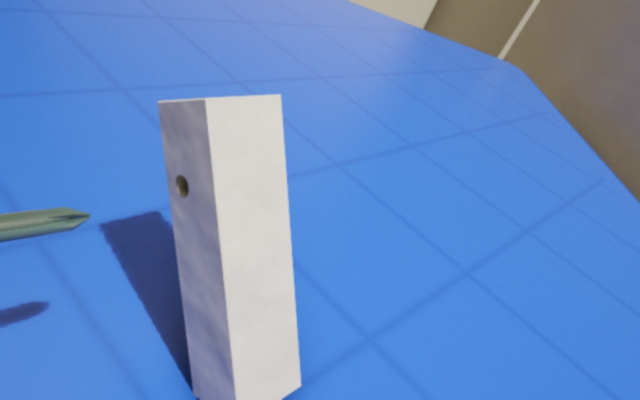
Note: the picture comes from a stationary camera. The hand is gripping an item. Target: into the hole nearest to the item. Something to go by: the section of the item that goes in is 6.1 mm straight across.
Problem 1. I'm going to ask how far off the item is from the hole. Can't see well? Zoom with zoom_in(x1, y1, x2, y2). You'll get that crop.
zoom_in(0, 70, 240, 310)
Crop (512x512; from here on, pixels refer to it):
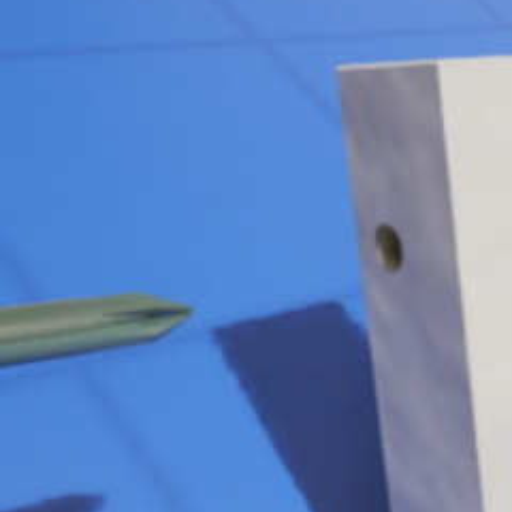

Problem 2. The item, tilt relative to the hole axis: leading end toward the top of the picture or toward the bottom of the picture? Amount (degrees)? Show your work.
Leading end at (190, 310)
10 mm back along its center line: (99, 324)
If it were straight, that would be at (97, 330)
The difference has a component of 6.3 px toward the top of the picture
At about 9.14 px/mm, that's 6.3 / 9.14 = 0.7 mm
Its rear end leans asin(0.7 / 10) = 4° that way, so its leading end points toward the bottom of the picture
=> down, 4 deg
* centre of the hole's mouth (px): (388, 248)
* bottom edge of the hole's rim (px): (393, 273)
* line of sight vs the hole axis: 60 deg
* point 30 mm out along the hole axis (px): (161, 293)
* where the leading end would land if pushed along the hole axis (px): (399, 266)
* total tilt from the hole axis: 6 deg
